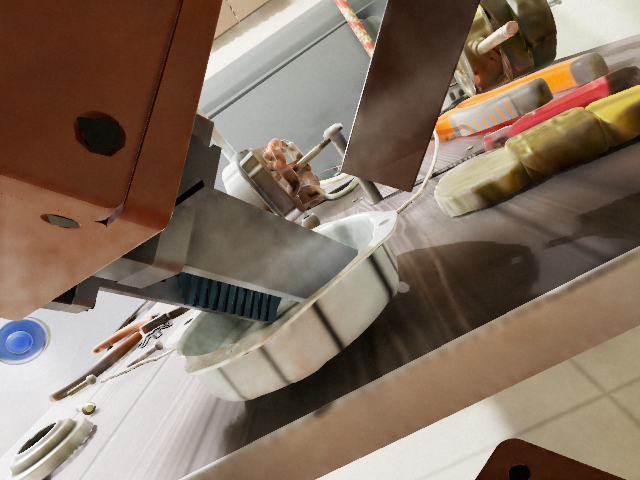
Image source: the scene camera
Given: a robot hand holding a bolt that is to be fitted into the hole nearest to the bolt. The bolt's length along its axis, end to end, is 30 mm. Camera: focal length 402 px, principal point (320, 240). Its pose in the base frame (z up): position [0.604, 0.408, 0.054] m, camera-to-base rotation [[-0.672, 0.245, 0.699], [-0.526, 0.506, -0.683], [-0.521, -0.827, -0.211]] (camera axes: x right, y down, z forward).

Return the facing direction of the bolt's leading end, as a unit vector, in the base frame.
[-0.05, -0.02, -1.00]

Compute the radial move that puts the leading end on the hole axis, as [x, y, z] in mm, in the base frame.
[0.1, 3.0, 0.0]

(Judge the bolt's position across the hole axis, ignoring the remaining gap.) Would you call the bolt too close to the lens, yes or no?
No

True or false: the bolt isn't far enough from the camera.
False

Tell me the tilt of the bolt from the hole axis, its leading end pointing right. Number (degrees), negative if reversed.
3.0

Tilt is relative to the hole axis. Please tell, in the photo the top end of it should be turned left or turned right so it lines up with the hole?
right

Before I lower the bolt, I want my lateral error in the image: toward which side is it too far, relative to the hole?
The right.

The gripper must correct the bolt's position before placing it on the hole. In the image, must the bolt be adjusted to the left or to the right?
To the left
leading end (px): (378, 201)
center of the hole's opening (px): (384, 222)
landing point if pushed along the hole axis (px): (388, 218)
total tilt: 3.1°
